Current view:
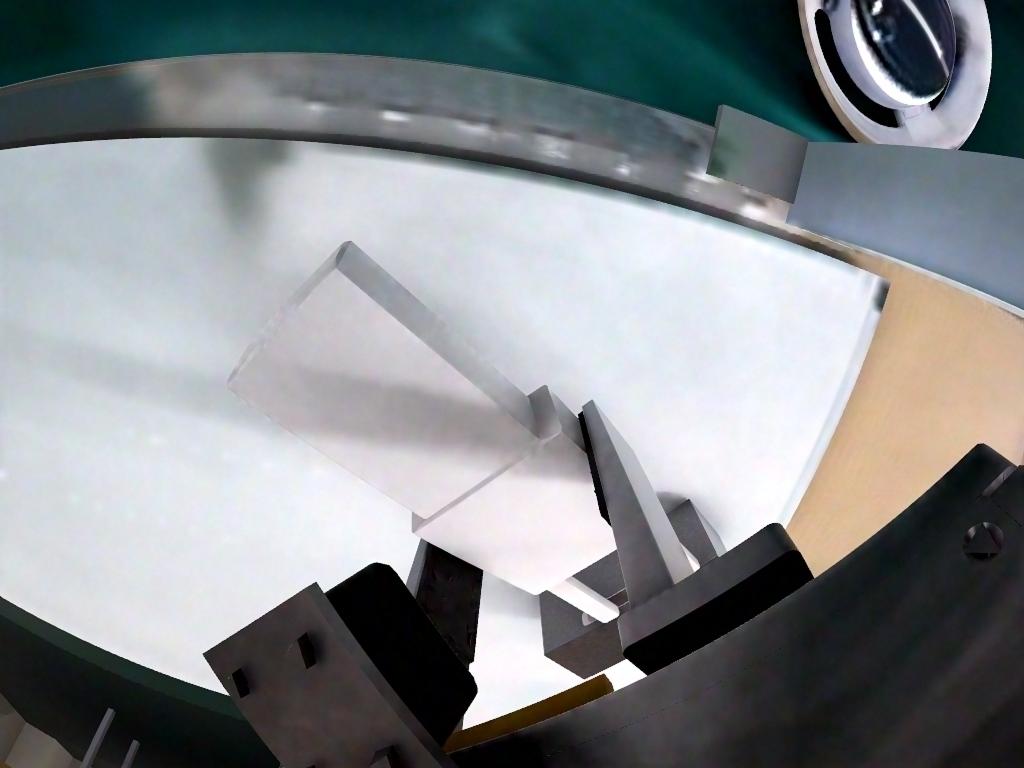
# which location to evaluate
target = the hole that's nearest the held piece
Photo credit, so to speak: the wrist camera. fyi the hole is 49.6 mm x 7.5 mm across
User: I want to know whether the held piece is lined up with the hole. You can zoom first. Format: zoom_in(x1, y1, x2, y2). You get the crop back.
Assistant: zoom_in(370, 210, 890, 730)
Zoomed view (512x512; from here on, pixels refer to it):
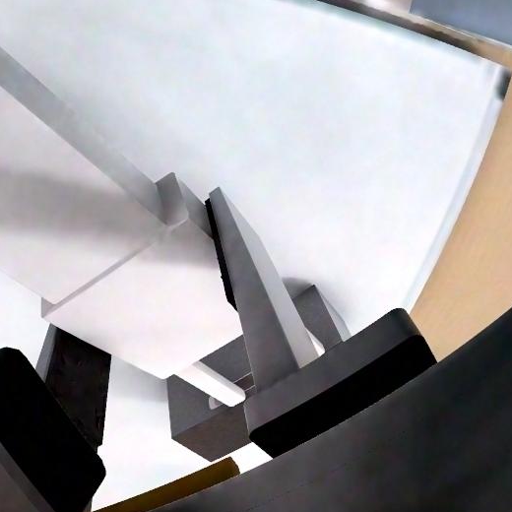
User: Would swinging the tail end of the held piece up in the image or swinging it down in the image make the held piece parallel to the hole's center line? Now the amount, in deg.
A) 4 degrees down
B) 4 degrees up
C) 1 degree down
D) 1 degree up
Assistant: B
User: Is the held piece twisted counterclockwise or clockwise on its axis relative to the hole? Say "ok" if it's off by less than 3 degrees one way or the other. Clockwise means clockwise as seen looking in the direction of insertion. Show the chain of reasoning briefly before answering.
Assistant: Across its leading end, its midline runs from (228, 402) to (323, 346)
Matched to the hole, that would run from (228, 402) to (323, 346)
So it's rolled about 0°
Answer: ok
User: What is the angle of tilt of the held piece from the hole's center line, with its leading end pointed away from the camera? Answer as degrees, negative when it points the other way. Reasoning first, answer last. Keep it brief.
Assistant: If it were straight, the held piece would be seen about 43° from end-on
It's seen about 33° from end-on
Its tail end leans 43 - 33 = 10° closer to the camera, so its leading end points farther from the camera
Answer: 10
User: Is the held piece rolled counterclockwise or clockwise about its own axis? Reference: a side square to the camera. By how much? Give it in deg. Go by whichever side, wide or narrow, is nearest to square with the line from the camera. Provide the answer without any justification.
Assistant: clockwise, 28 degrees
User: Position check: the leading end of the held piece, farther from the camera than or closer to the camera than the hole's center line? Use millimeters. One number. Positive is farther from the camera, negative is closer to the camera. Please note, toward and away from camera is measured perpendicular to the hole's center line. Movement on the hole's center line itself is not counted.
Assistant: -9.0
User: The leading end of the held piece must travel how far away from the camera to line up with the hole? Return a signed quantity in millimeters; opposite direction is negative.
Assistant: 9.0
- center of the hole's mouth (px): (259, 374)
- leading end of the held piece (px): (275, 376)
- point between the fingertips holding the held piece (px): (155, 272)
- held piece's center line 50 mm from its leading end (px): (212, 332)
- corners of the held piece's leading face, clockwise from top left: (226, 397), (320, 341), (326, 352), (230, 408)
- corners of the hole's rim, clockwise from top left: (213, 394), (304, 339), (309, 351), (215, 406)
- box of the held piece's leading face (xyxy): [226, 341, 326, 408]
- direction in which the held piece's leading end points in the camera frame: [0.63, 0.59, 0.50]
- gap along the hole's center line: 1.4 mm
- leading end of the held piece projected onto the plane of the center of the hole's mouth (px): (276, 377)
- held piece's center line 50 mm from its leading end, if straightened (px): (206, 314)
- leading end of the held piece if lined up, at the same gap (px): (258, 373)
